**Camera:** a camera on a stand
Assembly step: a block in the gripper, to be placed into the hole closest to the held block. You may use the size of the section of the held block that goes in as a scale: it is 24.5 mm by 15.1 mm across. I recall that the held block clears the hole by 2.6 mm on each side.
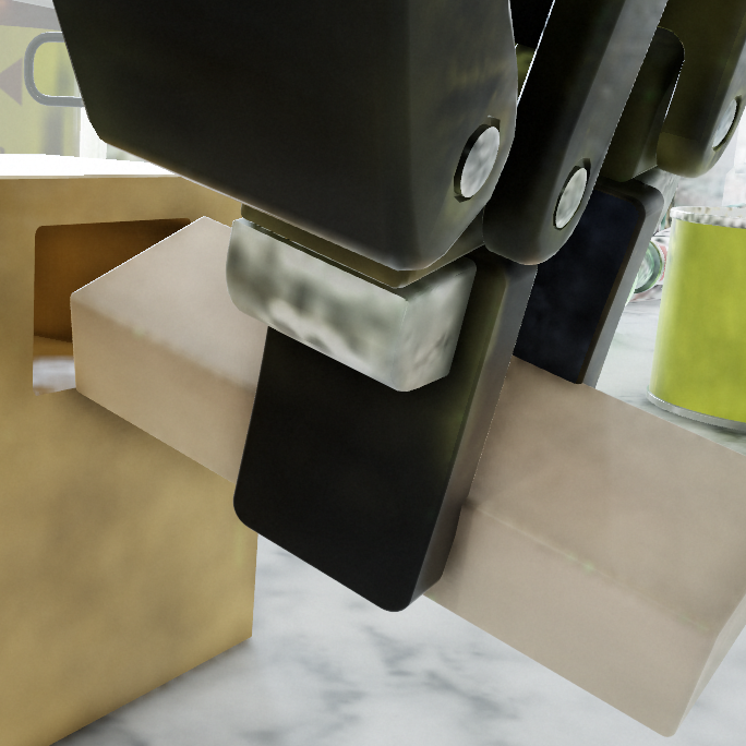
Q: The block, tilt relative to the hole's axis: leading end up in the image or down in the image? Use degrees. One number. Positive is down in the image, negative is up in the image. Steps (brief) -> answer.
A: Leading end at (139, 300)
50 mm back along its center line: (491, 480)
If it were straight, that would be at (518, 363)
The difference has a component of 121.8 px down in the image
At about 9.73 px/mm, that's 121.8 / 9.73 = 12.5 mm
Its tail end leans asin(12.5 / 50) = 14° that way, so its leading end points up in the image
Answer: -14
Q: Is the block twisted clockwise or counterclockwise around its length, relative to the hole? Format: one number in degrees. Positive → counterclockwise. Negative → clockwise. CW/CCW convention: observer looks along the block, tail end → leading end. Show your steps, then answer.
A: Across its leading end, its midline runs from (138, 250) to (140, 347)
Matched to the hole, that would run from (153, 245) to (126, 353)
So it's rolled about 21° counterclockwise
Answer: 21
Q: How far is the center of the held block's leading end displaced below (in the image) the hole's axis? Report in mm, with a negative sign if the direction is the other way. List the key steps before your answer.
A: Leading end at (139, 300), hole at (117, 301)
Gap along the axis ≈ 3.6 mm
Pushed straight in, it lands at (117, 296)
Its miss has a component of 4.7 px up in the image
Scale that way ≈ 7.89 px/mm
Offset = 4.7 / 7.89 = 0.6 mm
Answer: -0.6
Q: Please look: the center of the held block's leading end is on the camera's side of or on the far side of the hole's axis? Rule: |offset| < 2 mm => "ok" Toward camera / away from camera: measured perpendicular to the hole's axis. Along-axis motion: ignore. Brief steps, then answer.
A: Leading end at (139, 300), hole at (117, 301)
Gap along the axis ≈ 3.6 mm
Pushed straight in, it lands at (117, 296)
Its miss has a component of 0.2 px towards the camera
Scale that way ≈ 5.11 px/mm
Offset = 0.2 / 5.11 = 0.0 mm
Answer: ok
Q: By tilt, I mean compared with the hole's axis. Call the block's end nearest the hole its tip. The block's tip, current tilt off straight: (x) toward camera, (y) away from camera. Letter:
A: x
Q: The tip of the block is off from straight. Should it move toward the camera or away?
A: away
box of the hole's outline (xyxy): [32, 217, 191, 396]
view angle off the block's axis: 55 deg
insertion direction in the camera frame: [-0.79, -0.17, 0.58]
